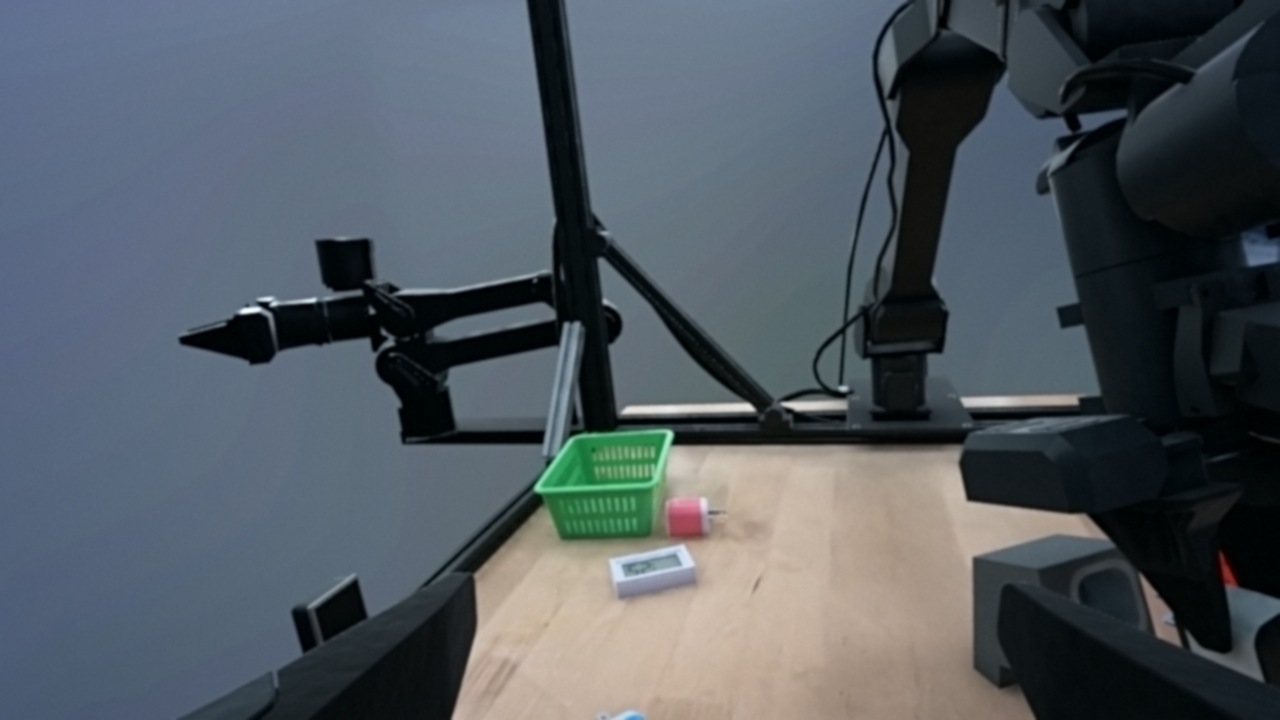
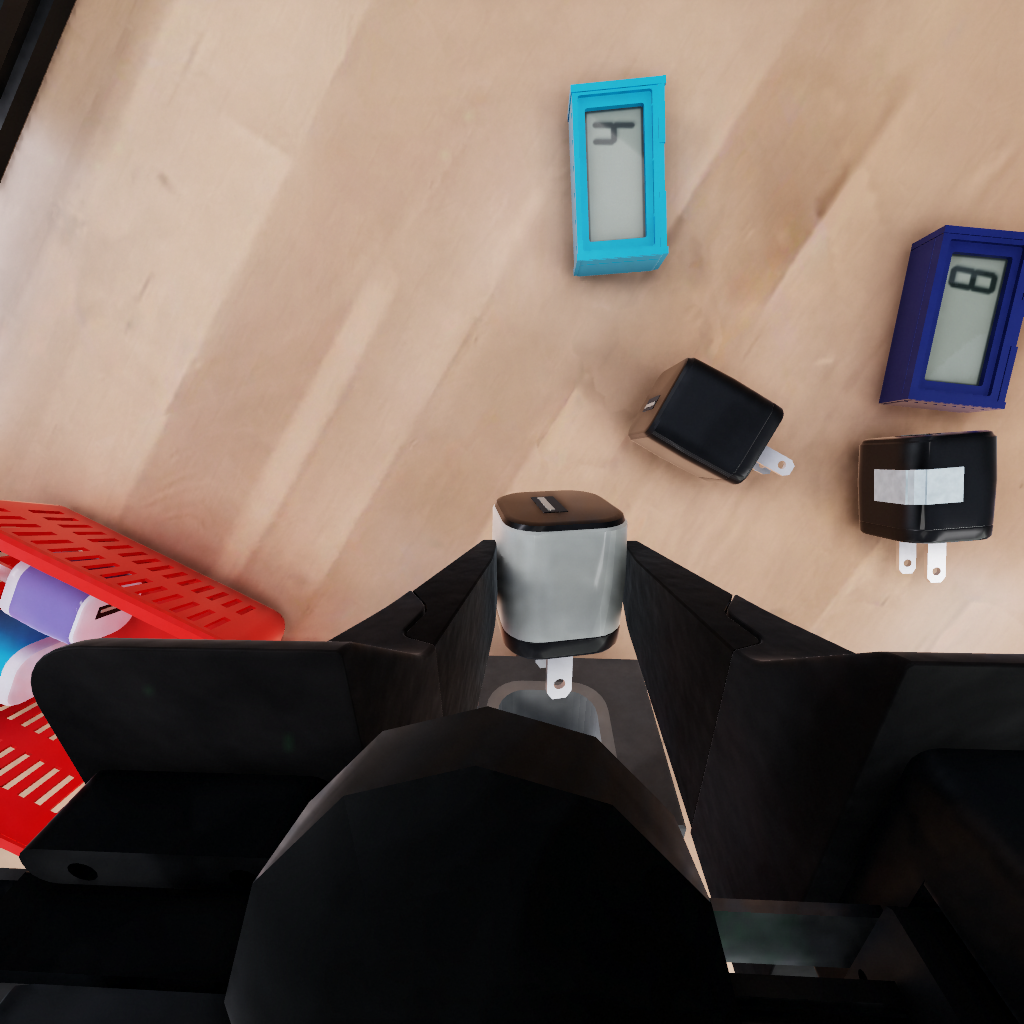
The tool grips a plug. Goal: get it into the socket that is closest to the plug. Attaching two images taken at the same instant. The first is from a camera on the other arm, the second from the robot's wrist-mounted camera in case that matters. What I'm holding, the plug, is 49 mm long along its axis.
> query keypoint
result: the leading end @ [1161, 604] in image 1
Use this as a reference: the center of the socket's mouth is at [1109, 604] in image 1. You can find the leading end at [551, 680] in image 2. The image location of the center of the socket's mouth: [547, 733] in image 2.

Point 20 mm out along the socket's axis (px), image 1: [1147, 613]
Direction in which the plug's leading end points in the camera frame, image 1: [-0.23, 0.00, 0.97]
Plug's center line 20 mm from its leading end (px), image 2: [553, 613]
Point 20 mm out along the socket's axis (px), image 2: [550, 686]
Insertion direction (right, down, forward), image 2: [0.00, 0.90, 0.45]
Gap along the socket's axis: 28.4 mm
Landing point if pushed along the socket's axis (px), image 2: [548, 750]
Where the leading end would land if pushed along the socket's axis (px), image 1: [1105, 593]
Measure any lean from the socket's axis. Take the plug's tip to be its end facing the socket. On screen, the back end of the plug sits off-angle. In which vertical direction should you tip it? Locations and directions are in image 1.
Up
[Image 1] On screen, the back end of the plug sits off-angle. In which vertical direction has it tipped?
Down
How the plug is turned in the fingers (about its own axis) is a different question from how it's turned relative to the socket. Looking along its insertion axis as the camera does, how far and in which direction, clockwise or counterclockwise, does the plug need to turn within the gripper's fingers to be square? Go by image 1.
It needs to turn 13° clockwise in the fingers.
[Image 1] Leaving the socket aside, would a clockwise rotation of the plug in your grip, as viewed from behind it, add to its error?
No
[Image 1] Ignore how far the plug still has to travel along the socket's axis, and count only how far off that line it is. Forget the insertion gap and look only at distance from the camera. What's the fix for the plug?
Move it away from the camera.
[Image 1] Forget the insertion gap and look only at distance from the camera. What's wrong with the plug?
Too close to the camera.
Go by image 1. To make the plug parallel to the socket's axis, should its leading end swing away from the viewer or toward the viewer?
Away
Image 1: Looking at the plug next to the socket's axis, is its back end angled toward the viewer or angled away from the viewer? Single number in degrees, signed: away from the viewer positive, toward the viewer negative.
4
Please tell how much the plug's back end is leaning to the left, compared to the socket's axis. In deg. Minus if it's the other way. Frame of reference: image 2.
1
